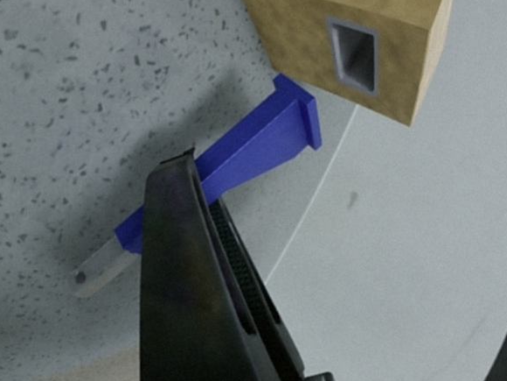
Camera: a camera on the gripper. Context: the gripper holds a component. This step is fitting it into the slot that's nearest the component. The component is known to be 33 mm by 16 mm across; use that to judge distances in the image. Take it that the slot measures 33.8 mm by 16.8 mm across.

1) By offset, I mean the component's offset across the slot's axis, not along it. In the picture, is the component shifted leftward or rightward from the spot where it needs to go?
It's shifted leftward.
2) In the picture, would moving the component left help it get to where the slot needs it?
No
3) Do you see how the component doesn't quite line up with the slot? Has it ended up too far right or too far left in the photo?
It's ended up too far left.
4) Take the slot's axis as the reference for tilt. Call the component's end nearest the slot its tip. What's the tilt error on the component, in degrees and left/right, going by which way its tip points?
13.2° right
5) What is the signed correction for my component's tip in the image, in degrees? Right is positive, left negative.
-13.2°
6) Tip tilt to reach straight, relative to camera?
2.2° away from the camera.
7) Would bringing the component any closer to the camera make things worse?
No
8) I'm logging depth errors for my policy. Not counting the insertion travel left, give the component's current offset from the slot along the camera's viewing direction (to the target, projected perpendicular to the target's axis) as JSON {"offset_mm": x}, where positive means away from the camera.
{"offset_mm": 3.0}
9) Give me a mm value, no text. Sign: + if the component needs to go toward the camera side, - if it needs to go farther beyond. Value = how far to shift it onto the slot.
3.0
